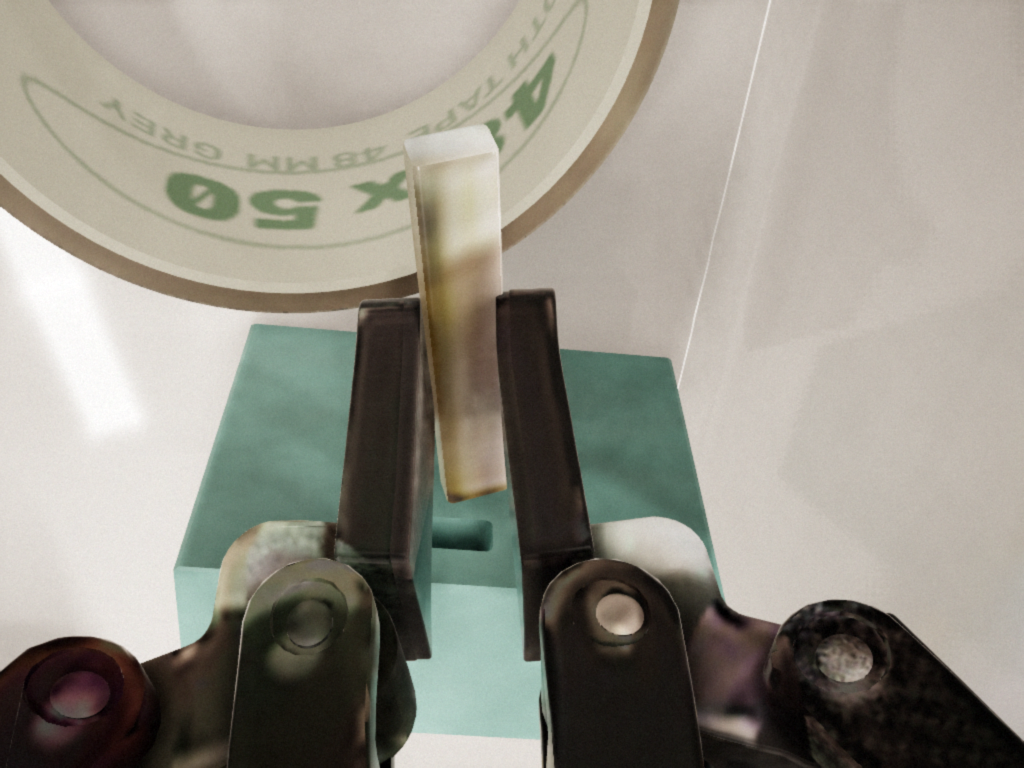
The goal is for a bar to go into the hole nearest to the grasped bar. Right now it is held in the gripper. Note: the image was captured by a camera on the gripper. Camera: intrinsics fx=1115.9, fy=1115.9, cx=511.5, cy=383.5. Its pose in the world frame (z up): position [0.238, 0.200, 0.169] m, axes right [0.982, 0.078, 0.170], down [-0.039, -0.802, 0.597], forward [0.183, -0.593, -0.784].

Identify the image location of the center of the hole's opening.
[456, 533]

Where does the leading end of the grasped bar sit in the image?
[474, 484]

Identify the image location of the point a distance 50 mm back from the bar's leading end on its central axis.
[455, 213]

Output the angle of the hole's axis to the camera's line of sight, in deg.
46.2°

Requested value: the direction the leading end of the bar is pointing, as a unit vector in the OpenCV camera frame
[0.02, 0.64, 0.77]

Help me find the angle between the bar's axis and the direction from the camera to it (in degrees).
34.8°

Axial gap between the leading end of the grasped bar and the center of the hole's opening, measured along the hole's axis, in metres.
0.0067 m

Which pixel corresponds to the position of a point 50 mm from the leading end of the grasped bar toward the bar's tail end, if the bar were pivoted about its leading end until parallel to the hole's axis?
[514, 154]

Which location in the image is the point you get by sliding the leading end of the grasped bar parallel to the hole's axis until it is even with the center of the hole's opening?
[470, 519]

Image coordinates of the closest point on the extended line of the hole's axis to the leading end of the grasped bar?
[460, 498]

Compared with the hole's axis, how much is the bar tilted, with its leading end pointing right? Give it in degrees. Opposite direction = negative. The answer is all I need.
6.3

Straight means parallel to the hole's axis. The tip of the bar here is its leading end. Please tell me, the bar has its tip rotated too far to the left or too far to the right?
Too far to the right.

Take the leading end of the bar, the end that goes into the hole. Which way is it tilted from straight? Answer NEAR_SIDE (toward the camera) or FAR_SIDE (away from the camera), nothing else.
FAR_SIDE

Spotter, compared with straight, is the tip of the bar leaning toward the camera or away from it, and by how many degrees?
Away from the camera, 14.4°

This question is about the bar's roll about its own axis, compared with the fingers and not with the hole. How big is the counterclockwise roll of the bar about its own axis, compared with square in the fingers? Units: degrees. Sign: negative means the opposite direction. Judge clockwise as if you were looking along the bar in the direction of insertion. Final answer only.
14.7

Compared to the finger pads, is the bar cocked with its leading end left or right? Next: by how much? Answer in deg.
left, 0.2°

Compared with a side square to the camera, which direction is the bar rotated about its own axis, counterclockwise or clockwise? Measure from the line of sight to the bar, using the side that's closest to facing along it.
counterclockwise

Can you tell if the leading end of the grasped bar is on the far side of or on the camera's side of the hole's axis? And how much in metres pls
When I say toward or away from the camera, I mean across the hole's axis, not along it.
far side, 0.0033 m

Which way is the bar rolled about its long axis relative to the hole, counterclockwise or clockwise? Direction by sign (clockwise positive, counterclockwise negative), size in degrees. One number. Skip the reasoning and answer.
-16.8

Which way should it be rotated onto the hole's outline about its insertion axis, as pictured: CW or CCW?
CW

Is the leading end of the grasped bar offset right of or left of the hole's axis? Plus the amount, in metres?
right, 0.0018 m

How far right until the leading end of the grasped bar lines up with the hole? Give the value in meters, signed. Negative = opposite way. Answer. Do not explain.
-0.0018

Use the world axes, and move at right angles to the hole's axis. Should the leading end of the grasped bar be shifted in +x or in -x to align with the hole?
-x

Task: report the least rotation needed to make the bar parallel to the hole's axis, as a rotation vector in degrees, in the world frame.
[-13, 0, -9]

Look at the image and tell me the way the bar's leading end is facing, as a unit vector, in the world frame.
[0.13, -0.97, -0.22]

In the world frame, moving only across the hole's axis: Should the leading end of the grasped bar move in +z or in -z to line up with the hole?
+z

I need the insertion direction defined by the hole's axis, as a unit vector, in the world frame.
[-0.03, -1.00, 0.00]
